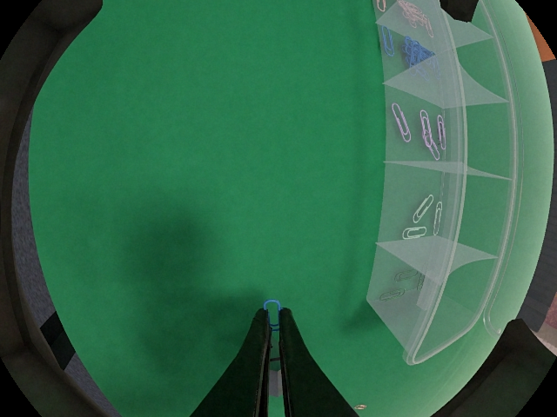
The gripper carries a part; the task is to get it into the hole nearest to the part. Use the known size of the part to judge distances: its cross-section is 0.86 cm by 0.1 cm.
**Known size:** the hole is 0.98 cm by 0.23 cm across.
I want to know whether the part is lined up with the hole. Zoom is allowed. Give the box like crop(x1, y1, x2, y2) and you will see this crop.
crop(230, 270, 340, 380)
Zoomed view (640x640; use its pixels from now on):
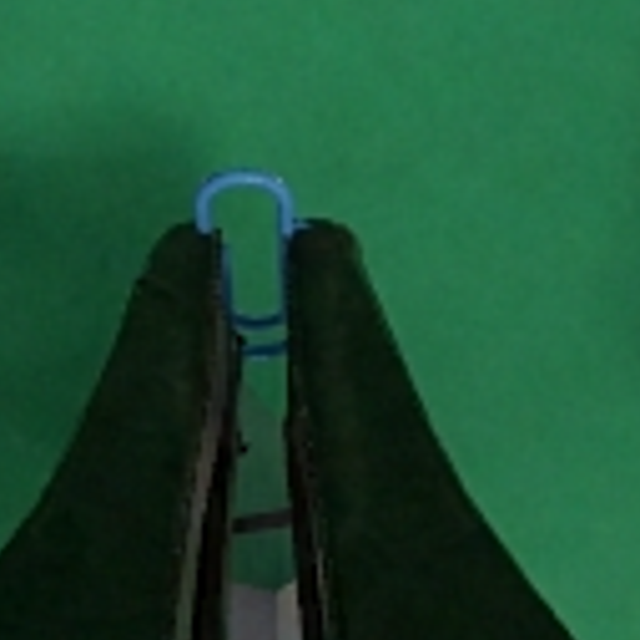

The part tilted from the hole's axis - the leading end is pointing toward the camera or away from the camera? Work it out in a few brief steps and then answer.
Leading end at (259, 355)
20 mm back along its center line: (253, 234)
If it were straight, that would be at (255, 177)
The difference has a component of 46.6 px toward the camera
At about 7.33 px/mm, that's 46.6 / 7.33 = 6.4 mm
Its rear end leans asin(6.4 / 20) = 19° that way, so its leading end points away from the camera
So: Away

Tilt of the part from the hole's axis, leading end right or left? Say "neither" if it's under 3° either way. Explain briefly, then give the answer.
Leading end at (259, 355)
20 mm back along its center line: (253, 234)
If it were straight, that would be at (255, 177)
The difference has a component of 3.3 px left
At about 12.69 px/mm, that's 3.3 / 12.69 = 0.3 mm
Its rear end leans asin(0.3 / 20) = 1° that way, so its leading end points right
So: neither

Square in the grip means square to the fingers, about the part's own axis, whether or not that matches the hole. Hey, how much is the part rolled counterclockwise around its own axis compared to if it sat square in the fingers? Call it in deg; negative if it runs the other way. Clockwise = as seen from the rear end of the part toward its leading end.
-1

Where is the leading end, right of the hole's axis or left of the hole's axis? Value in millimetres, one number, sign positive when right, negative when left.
0.7

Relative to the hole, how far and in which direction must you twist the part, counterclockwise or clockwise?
Twist it 12° counterclockwise.

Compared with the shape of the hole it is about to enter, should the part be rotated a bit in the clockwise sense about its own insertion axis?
No

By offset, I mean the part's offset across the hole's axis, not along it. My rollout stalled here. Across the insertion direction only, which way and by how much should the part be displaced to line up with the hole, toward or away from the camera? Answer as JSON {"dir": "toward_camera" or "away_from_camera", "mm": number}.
{"dir": "toward_camera", "mm": 4.0}
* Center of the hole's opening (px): (256, 522)
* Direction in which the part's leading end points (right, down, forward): [0.01, 0.87, 0.49]
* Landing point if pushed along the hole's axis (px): (262, 492)
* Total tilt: 19°
